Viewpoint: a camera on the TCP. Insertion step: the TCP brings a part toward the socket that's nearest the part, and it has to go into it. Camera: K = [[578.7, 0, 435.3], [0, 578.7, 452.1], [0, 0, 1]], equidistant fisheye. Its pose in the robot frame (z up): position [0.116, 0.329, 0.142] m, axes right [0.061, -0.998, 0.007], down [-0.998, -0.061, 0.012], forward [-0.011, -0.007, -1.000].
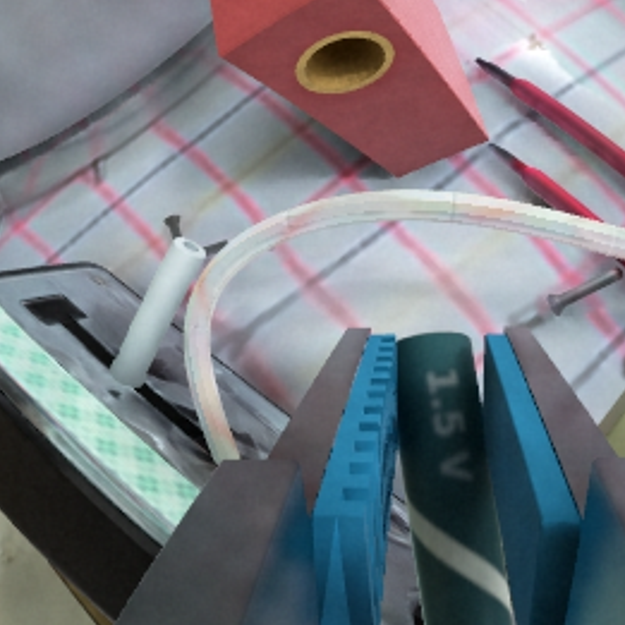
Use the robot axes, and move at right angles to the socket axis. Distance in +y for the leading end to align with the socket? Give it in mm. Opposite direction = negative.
+0.4
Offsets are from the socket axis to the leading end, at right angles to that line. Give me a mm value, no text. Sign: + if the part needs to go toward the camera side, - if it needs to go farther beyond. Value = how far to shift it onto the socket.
1.7
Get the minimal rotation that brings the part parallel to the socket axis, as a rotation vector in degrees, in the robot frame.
[2, -5, 7]
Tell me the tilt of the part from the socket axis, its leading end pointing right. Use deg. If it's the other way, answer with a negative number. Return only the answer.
+7.0
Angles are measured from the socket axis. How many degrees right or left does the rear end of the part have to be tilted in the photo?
7.0° right.
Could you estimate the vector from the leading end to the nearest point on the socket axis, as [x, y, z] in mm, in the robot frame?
[-0.1, 0.4, 1.7]
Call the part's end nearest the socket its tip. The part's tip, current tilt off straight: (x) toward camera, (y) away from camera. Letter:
y
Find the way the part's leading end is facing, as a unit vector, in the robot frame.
[0.98, 0.20, -0.08]
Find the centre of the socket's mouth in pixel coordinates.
(345, 63)
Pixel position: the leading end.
(427, 342)
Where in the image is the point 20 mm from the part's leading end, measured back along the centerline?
(446, 470)
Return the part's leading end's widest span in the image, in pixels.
87
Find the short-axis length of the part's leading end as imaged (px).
22
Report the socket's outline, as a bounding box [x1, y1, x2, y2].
[304, 37, 385, 88]
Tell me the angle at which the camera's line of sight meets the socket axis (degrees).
51.3
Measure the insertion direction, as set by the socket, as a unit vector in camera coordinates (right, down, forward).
[-0.27, -0.96, -0.01]
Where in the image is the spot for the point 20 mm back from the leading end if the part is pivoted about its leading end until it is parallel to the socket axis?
(462, 466)
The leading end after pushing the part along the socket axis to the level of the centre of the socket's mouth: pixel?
(348, 68)
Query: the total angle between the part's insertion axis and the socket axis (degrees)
8.6
